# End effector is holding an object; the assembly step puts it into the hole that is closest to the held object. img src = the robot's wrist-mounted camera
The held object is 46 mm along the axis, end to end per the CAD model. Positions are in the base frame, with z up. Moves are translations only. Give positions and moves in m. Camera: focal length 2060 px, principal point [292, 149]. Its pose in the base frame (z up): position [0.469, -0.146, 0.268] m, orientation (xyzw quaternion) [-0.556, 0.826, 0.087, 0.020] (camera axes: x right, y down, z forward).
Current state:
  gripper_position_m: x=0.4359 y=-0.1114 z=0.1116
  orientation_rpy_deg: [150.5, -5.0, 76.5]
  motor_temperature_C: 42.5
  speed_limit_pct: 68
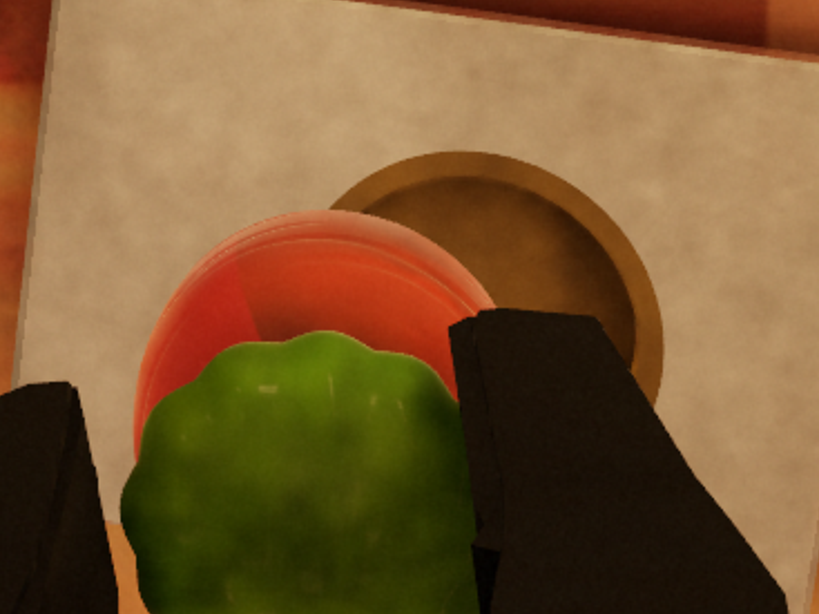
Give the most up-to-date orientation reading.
[150.5, -5.0, 76.5]
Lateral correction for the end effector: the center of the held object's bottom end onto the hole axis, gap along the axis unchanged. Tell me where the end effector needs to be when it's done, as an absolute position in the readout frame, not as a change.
x=0.4256 y=-0.1185 z=0.1116
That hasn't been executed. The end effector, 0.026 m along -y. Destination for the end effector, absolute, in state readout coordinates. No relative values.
x=0.4359 y=-0.1374 z=0.1116
